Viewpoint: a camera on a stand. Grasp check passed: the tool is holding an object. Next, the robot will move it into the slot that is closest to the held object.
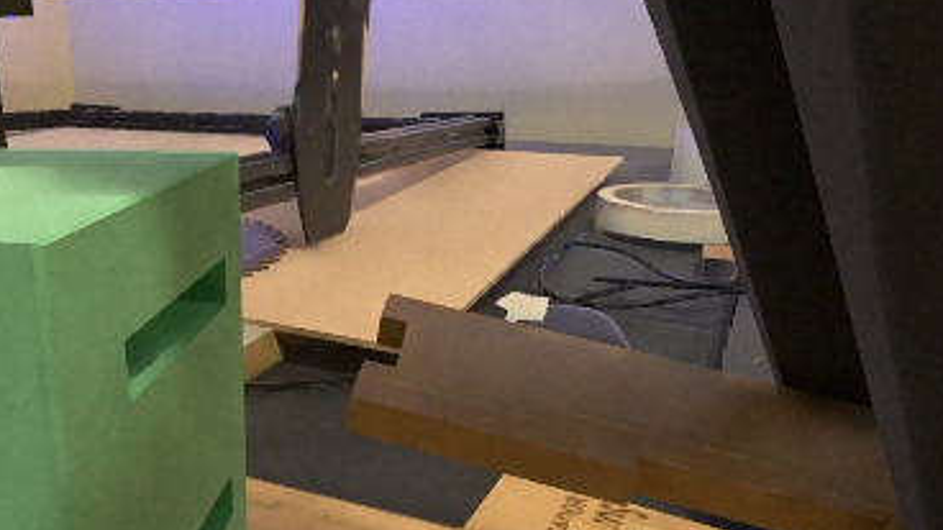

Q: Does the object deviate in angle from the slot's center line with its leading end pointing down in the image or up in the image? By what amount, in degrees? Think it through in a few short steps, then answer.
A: Leading end at [369, 350]
30 mm back along its center line: [738, 443]
If it were straight, that would be at [758, 381]
The difference has a component of 64.2 px down in the image
At about 12.72 px/mm, that's 64.2 / 12.72 = 5.0 mm
Its rear end leans asin(5.0 / 30) = 10° that way, so its leading end points up in the image
Answer: 10° up
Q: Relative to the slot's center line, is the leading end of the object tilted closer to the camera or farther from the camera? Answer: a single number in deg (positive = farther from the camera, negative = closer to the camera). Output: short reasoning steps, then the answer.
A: If it were straight, the object would be seen about 84° from end-on
It's seen about 87° from end-on
Its rear end leans 87 - 84 = 3° farther from the camera, so its leading end points closer to the camera
Answer: -3
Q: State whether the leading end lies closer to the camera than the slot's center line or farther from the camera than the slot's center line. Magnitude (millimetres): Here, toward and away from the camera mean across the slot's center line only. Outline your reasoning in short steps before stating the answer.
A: Leading end at [369, 350], slot at [184, 319]
Gap along the axis ≈ 19.3 mm
Pushed straight in, it lands at [162, 334]
Its miss has a component of 20.4 px closer to the camera
Scale that way ≈ 3.57 px/mm
Offset = 20.4 / 3.57 = 5.7 mm
Answer: 5.7 mm closer
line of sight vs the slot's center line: 70°
